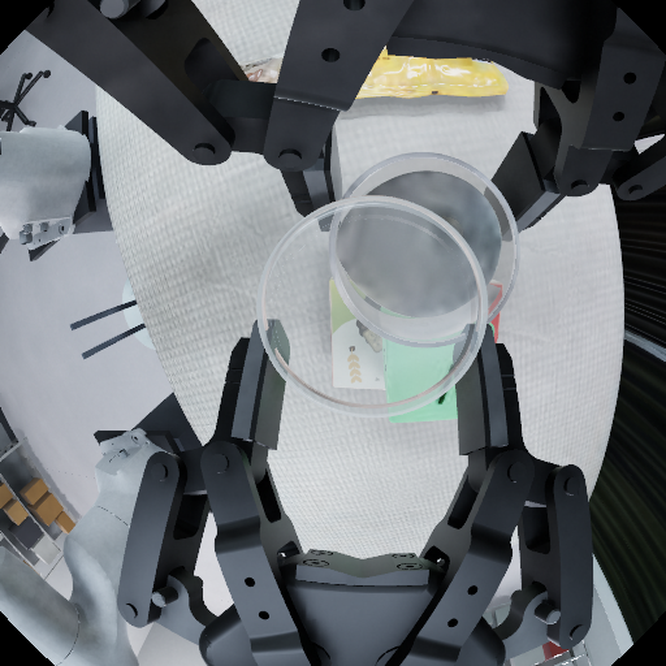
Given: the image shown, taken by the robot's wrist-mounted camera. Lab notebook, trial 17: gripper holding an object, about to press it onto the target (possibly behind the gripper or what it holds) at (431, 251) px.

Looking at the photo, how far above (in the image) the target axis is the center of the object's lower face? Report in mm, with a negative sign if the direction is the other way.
-17

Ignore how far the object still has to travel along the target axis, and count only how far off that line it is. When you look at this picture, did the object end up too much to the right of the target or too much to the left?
left

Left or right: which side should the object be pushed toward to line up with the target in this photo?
right

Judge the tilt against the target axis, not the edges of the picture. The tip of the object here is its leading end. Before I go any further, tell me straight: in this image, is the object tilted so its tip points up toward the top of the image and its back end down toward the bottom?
Yes

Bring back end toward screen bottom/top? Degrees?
Toward screen top, 4°

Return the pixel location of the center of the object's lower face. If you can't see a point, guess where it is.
[373, 313]

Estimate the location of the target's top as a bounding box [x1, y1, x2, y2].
[327, 150, 522, 349]

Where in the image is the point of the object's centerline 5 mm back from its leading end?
[373, 319]

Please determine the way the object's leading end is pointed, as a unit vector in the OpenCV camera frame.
[0.09, -0.38, 0.92]

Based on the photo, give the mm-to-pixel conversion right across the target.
3.4

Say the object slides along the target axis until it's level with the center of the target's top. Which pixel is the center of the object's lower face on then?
[372, 308]
